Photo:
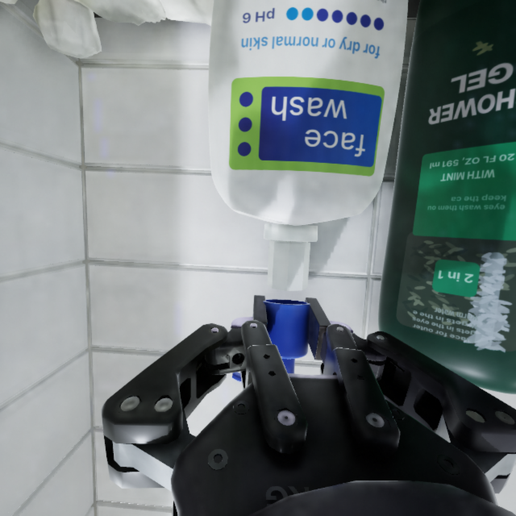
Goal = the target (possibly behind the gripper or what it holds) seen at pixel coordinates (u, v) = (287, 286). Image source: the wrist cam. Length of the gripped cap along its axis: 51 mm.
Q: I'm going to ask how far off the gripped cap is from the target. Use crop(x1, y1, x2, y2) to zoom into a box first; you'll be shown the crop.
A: crop(230, 260, 340, 370)
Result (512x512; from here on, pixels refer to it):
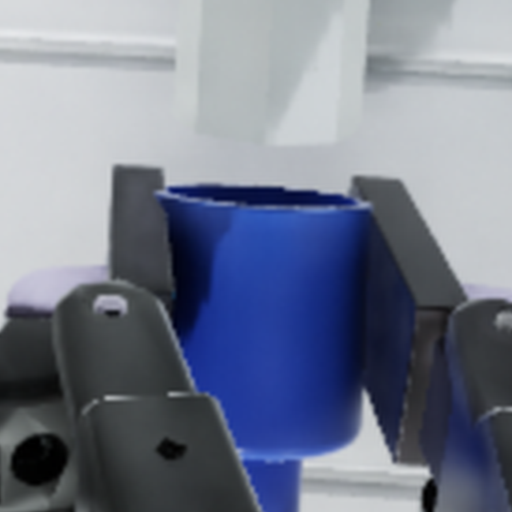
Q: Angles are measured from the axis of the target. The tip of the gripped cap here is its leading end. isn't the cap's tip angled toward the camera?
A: no
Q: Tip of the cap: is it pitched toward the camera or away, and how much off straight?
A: Away, 10°
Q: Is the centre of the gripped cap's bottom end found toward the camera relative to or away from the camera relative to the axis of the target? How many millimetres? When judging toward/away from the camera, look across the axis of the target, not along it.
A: Hard to tell from this view: probably between 3.0 mm toward and 7.0 mm away. I'd look again from closer, or from another side.
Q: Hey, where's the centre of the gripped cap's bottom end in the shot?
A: x=261, y=195
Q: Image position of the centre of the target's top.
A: x=265, y=123
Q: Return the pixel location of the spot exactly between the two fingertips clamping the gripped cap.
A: x=248, y=236
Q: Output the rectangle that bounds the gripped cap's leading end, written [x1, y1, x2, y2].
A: [152, 182, 372, 209]
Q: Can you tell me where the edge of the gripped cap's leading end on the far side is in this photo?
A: x=262, y=184
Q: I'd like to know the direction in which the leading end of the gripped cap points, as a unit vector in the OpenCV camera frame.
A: [0.05, -1.00, 0.06]
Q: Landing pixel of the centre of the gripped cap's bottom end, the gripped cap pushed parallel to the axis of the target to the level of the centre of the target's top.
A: x=265, y=123
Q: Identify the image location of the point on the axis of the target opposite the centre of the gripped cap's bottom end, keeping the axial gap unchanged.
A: x=261, y=195
